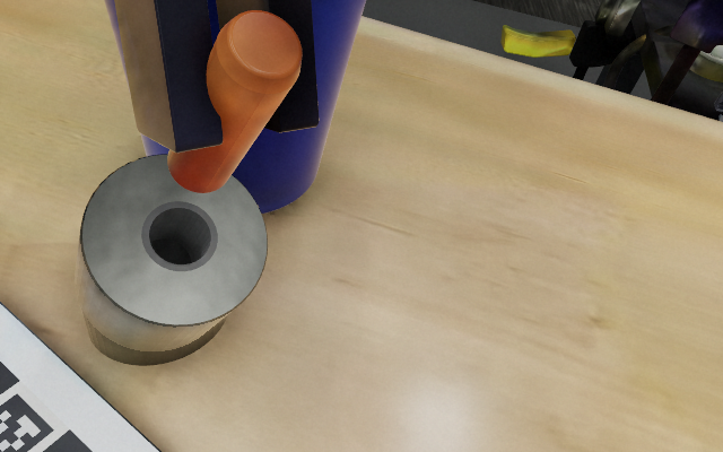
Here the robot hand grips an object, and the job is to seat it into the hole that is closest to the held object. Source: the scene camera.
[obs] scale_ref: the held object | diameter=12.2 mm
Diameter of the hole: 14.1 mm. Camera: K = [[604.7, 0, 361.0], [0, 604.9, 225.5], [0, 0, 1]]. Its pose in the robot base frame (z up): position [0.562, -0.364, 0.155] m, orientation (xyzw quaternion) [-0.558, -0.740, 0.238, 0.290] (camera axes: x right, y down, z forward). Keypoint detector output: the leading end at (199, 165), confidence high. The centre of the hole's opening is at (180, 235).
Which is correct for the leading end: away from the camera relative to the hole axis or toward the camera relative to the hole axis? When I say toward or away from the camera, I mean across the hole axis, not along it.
Away
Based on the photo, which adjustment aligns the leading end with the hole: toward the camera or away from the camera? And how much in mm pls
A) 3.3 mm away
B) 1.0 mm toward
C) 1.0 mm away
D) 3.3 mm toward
D
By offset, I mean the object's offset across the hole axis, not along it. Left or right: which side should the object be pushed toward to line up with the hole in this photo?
right
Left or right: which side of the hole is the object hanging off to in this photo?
left
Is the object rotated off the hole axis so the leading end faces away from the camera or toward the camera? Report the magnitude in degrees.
Away, 1 deg
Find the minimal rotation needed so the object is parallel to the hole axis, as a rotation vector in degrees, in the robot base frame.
[1, -1, 0]
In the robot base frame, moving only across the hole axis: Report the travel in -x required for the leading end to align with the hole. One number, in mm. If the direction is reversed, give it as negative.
-3.0
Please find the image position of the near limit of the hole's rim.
(166, 261)
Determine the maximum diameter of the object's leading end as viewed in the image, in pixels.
65 px
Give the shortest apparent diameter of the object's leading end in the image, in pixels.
56 px
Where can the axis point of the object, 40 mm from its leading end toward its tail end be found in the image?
(260, 51)
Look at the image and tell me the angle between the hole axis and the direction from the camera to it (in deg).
21 deg
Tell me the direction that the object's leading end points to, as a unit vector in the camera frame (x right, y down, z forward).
[-0.44, 0.31, 0.84]
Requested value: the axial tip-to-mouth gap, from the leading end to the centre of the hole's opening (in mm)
30.3 mm
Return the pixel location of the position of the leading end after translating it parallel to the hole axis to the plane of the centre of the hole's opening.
(172, 217)
